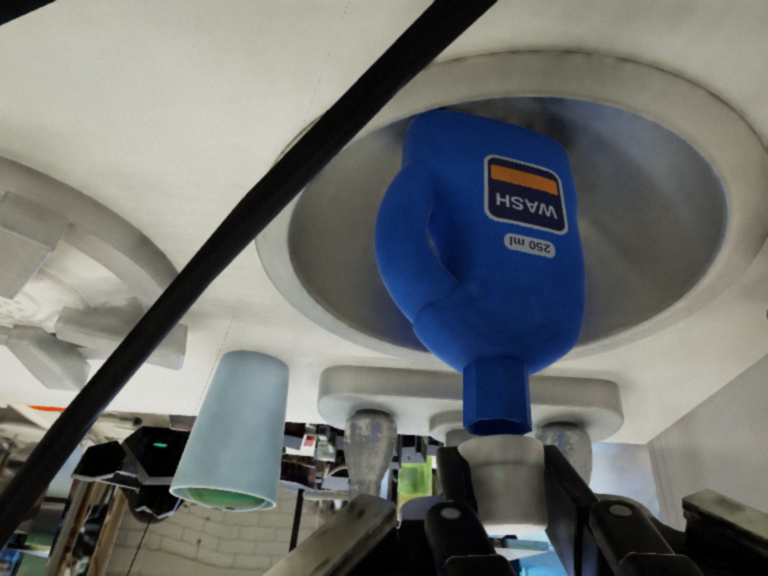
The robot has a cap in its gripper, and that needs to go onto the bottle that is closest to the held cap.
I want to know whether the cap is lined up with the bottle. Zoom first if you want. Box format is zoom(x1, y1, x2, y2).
zoom(390, 370, 570, 550)
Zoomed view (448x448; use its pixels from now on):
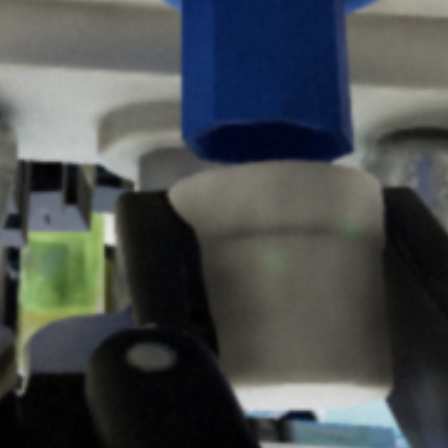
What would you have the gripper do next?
Tilt the cap's back end 4.1° left, pivoting on its leading end. Shift the cap 0.6 cm toward the camera. Then push it straight on.
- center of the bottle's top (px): (267, 146)
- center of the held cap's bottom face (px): (272, 191)
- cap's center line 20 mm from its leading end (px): (292, 369)
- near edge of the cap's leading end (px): (271, 159)
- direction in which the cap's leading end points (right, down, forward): [0.00, -0.84, 0.54]
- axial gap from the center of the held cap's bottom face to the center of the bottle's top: 0.4 cm
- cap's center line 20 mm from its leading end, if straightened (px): (279, 368)
